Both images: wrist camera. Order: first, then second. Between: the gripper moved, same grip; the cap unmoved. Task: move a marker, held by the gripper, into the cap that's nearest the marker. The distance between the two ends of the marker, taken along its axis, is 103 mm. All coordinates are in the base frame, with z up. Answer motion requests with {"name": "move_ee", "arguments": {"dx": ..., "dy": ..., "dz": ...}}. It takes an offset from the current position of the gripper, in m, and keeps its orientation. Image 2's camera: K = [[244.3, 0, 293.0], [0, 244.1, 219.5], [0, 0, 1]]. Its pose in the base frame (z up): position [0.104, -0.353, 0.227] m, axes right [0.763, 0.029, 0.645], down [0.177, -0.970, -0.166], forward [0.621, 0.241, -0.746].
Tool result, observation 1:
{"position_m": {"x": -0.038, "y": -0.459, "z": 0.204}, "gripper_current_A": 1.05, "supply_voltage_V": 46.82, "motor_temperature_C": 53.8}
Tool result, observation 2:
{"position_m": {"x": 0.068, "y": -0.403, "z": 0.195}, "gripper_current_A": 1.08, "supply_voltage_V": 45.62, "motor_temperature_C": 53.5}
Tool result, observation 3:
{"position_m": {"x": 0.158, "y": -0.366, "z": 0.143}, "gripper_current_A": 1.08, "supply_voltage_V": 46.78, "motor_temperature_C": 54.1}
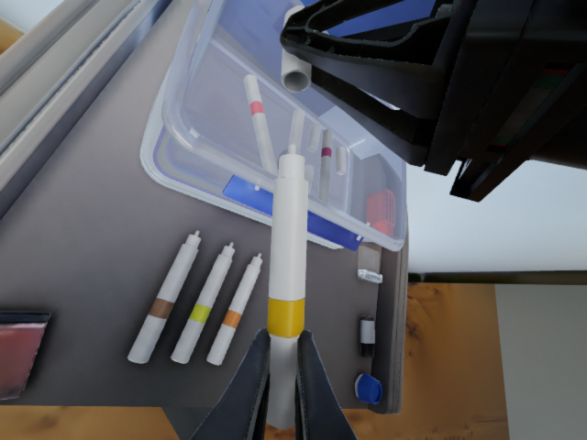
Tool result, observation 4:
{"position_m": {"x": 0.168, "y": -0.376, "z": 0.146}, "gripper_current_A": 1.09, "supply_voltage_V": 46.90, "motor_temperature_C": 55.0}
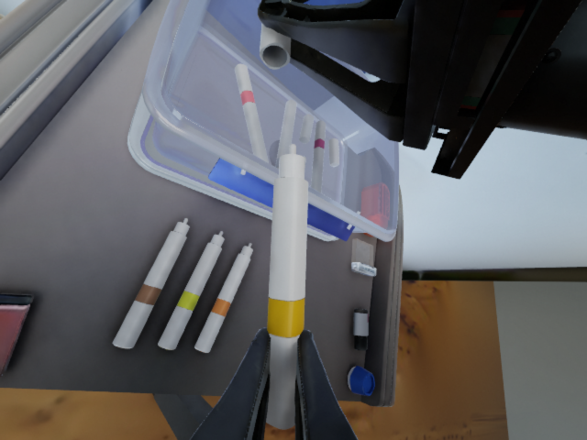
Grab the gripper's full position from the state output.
{"x": 0.168, "y": -0.376, "z": 0.146}
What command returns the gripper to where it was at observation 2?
{"name": "move_ee", "arguments": {"dx": -0.100, "dy": -0.027, "dz": 0.049}}
